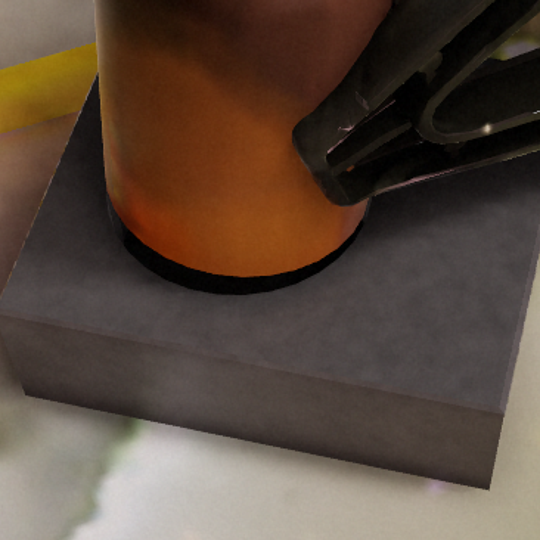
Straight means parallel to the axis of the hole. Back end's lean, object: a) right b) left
a
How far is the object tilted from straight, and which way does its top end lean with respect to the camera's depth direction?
2 degrees, top end away from the camera
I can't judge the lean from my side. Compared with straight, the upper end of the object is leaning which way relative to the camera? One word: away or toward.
away
